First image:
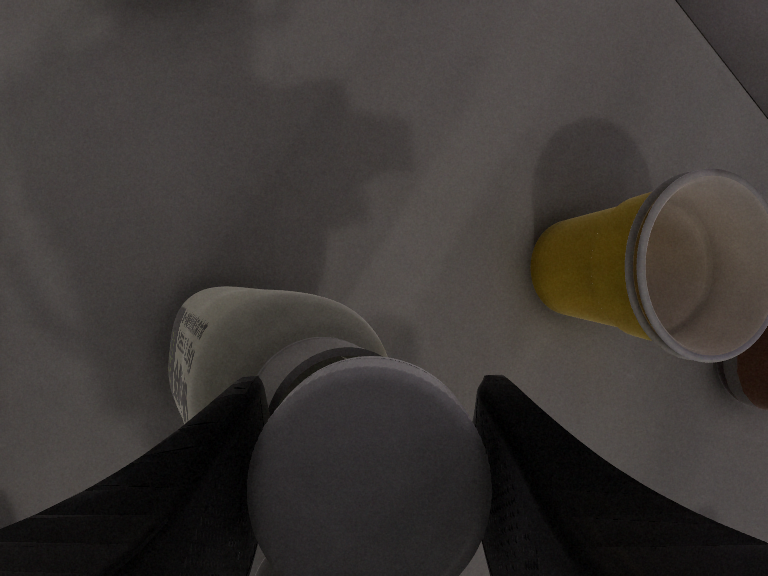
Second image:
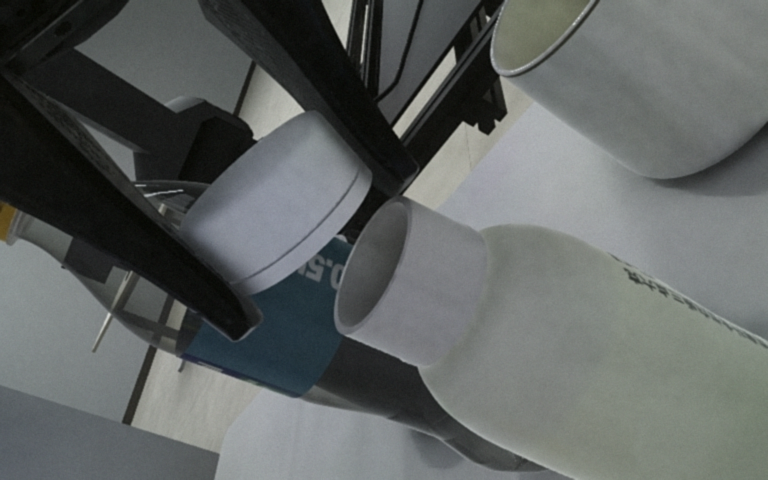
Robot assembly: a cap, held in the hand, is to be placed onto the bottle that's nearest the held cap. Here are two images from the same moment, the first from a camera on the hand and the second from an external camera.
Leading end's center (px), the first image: [371, 464]
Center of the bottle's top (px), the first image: [345, 428]
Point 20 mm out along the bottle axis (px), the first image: [381, 453]
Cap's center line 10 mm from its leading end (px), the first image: [370, 479]
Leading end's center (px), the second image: [301, 228]
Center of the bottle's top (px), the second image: [370, 263]
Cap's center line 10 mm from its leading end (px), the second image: [270, 194]
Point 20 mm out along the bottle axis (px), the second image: [289, 226]
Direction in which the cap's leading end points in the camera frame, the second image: [0.61, 0.70, 0.36]
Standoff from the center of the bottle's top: 16.8 mm
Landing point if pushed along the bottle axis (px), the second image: [368, 259]
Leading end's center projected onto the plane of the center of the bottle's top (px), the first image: [342, 441]
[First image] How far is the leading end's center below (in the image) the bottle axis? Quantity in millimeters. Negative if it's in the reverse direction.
+2.7
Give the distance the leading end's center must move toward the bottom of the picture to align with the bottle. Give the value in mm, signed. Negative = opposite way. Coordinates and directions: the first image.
-2.7
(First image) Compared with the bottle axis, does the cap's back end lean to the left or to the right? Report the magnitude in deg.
22 degrees left
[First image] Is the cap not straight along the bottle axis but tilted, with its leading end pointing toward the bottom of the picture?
Yes
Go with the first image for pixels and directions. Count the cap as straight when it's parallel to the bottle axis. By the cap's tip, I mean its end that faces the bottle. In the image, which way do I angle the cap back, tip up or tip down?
Tip up
